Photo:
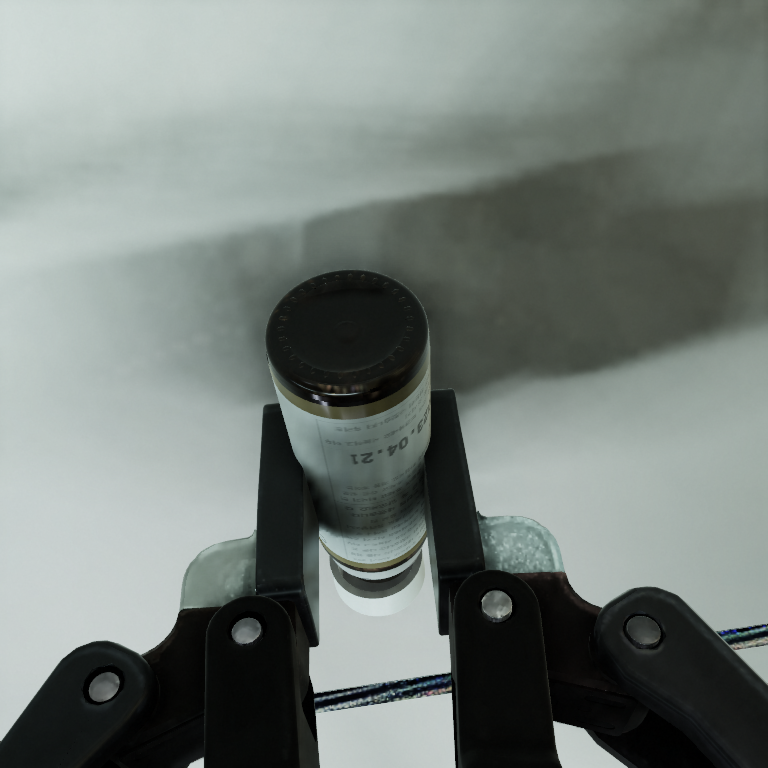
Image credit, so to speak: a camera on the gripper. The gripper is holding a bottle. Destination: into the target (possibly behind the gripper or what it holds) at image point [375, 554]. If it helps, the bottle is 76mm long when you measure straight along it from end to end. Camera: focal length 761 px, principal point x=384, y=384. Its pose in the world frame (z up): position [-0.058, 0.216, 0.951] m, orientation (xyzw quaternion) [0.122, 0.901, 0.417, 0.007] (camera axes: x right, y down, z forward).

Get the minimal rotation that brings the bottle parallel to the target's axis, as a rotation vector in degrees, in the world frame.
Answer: [4, -1, 2]
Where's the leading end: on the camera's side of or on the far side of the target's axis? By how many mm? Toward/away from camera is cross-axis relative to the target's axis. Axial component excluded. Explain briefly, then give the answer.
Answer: Leading end at x=377, y=548, target at x=375, y=554
Gap along the axis ≈ 5.5 mm
Pushed straight in, it lands at x=380, y=560
Its miss has a component of 6.2 px towards the camera
Scale that way ≈ 3.95 px/mm
Offset = 6.2 / 3.95 = 1.6 mm
Final answer: 1.6 mm to the camera's side
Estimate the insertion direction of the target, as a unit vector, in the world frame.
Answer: [0.13, 0.99, 0.00]
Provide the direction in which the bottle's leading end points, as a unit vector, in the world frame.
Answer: [0.17, 0.98, -0.08]
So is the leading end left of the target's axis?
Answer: No
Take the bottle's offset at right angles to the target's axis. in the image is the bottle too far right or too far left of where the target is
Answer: too far right
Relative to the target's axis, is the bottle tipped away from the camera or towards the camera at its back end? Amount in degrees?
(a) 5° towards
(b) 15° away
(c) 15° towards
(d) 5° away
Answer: a
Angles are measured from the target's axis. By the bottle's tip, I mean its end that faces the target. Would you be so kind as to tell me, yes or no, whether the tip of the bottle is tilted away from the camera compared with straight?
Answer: Yes
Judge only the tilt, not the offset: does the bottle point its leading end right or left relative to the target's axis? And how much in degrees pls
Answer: 2° left
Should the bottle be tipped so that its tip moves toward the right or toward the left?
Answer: Its tip should move toward the right.
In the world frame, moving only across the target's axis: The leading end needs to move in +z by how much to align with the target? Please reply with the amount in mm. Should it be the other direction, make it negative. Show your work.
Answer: Move right ≈ -0.7 mm, along [-0.99, 0.13, -0.11]
Move away from the camera ≈ 1.6 mm, along [0.11, -0.01, -0.99]
z: -0.7 × -0.11 + 1.6 × -0.99 = -1.5 mm
Final answer: -1.5
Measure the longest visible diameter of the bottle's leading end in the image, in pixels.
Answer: 74
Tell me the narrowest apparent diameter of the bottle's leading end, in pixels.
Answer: 68
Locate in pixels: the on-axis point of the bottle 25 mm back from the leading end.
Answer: x=369, y=495
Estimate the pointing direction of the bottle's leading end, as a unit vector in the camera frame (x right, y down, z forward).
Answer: [0.05, 0.59, 0.80]
